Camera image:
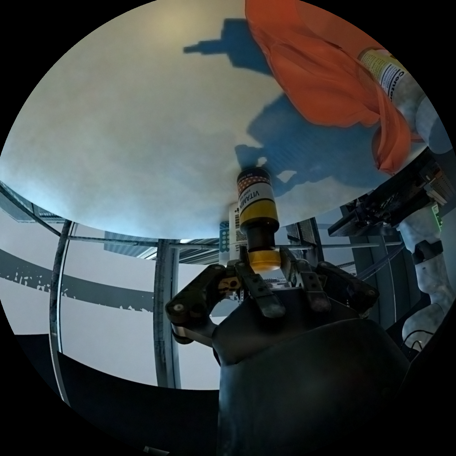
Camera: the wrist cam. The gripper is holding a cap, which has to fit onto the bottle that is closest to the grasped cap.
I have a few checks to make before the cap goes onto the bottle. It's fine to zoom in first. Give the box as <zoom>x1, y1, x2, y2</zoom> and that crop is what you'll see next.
<zoom>220, 210, 320, 310</zoom>
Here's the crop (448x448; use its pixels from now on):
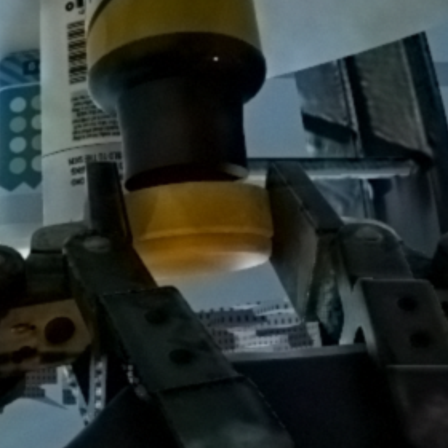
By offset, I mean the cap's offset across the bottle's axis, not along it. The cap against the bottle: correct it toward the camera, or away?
away
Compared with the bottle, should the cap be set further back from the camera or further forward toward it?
Further back
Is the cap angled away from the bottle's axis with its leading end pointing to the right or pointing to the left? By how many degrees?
0°
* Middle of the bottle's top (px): [186, 181]
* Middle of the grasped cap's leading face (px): [186, 204]
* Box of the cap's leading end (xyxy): [103, 181, 269, 222]
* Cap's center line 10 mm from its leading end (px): [189, 244]
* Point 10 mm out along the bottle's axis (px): [189, 220]
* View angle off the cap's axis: 77°
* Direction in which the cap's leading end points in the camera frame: [-0.02, -0.92, 0.40]
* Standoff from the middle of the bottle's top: 0.007 m
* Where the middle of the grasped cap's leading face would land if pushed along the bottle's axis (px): [184, 175]
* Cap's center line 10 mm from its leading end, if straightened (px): [189, 244]
